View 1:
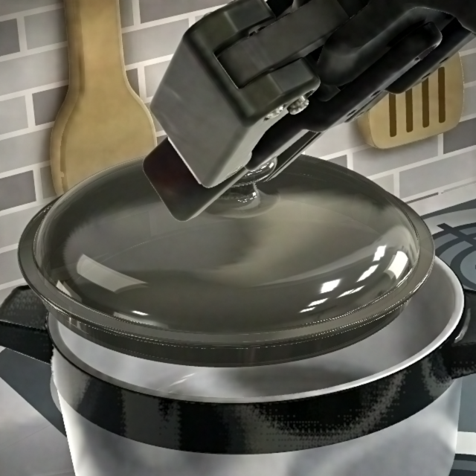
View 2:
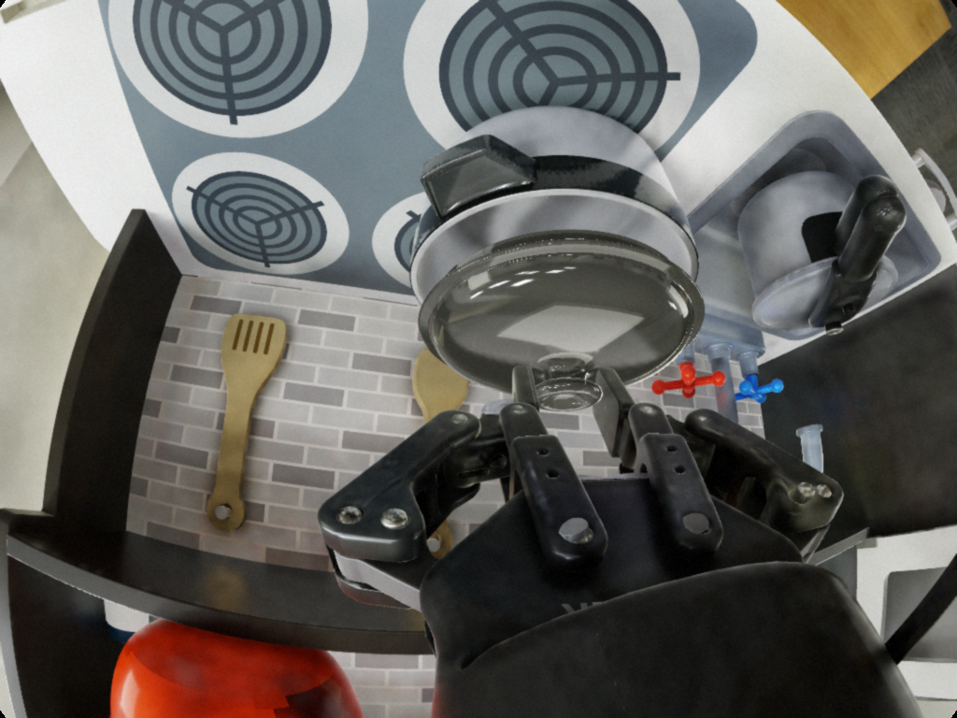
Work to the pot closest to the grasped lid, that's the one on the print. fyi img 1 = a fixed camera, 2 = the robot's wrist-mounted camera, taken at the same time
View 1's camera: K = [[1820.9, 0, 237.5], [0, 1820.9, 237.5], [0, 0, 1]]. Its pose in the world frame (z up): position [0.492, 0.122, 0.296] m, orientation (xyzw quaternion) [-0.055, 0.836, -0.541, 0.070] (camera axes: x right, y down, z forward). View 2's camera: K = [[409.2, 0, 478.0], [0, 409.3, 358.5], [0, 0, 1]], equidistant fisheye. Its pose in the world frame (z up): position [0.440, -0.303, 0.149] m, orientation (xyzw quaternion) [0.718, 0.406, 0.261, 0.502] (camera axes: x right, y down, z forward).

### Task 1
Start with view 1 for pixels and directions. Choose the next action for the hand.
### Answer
Tilt the grasped lid's rear end 3° left and 3° away from the camera, pivoting on its leading end. Shift the grasped lid 8.1 mm right and 2.9 mm toward the camera. Then slide it straight in.
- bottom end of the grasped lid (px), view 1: [226, 273]
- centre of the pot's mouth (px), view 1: [255, 300]
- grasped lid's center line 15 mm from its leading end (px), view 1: [226, 227]
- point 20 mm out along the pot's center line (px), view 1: [251, 238]
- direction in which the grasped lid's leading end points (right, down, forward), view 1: [0.00, 0.90, 0.45]
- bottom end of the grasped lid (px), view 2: [561, 317]
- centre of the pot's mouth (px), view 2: [555, 291]
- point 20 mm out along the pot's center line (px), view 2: [558, 333]
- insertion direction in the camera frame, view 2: [0.03, -0.93, 0.36]
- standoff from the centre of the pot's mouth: 8.1 mm
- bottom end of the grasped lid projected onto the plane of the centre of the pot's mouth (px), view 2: [560, 300]
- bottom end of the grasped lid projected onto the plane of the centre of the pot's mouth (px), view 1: [228, 297]
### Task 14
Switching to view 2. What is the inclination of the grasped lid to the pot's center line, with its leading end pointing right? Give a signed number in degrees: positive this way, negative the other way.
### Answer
-1
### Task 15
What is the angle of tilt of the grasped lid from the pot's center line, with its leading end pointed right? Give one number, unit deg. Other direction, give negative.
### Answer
-1
